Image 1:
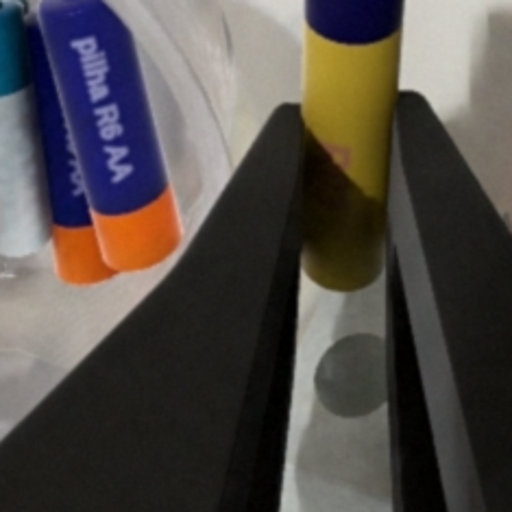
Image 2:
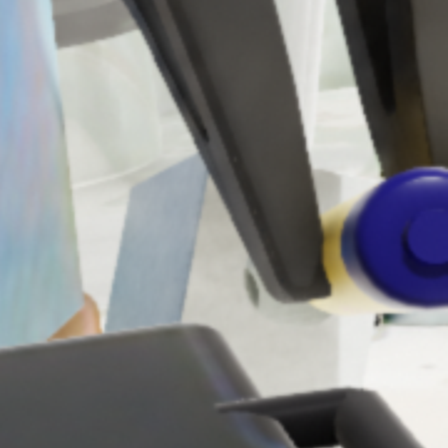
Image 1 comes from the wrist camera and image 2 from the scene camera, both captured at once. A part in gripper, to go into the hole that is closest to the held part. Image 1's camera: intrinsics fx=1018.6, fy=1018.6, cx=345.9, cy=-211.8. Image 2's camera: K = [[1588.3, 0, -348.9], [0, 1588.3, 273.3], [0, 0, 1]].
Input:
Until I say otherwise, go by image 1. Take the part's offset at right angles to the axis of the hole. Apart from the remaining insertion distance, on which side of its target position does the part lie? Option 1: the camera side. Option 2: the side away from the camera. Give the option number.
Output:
1
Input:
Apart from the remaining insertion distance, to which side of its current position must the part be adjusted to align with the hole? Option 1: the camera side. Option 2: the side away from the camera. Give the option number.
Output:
2
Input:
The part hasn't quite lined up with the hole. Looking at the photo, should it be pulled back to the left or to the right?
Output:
It should be pulled back to the left.
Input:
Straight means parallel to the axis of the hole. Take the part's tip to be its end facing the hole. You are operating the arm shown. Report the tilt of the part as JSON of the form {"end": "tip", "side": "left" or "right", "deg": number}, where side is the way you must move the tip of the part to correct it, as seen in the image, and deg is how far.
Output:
{"end": "tip", "side": "right", "deg": 15}
